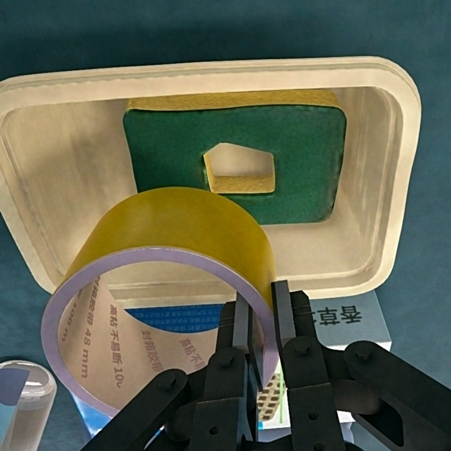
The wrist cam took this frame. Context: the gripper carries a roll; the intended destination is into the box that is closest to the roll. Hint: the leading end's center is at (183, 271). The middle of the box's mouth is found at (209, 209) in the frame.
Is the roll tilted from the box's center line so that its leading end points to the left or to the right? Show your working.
Leading end at (183, 271)
50 mm back along its center line: (165, 343)
If it were straight, that would be at (172, 358)
The difference has a component of 7.8 px to the left
At about 2.6 px/mm, that's 7.8 / 2.6 = 3.0 mm
Its back end leans asin(3.0 / 50) = 3° that way, so its leading end points to the right
=> Right
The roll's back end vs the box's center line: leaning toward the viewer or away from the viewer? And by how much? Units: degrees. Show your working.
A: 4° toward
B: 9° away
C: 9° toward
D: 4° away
If it were straight, the roll would be seen about 44° from end-on
It's seen about 35° from end-on
Its back end leans 44 - 35 = 9° toward the viewer, so its leading end points away from the viewer
=> C
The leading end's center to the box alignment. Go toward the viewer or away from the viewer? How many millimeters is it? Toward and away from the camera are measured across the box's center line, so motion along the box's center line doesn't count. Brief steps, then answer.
Leading end at (183, 271), box at (209, 209)
Gap along the axis ≈ 8.5 mm
Pushed straight in, it lands at (185, 259)
Its miss has a component of 51.7 px away from the viewer
Scale that way ≈ 1.62 px/mm
Offset = 51.7 / 1.62 = 31.9 mm
=> 31.9 mm toward
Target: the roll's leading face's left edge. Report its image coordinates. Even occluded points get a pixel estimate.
(88, 259)
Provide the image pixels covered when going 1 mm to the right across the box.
2.2
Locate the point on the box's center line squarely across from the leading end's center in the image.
(208, 220)
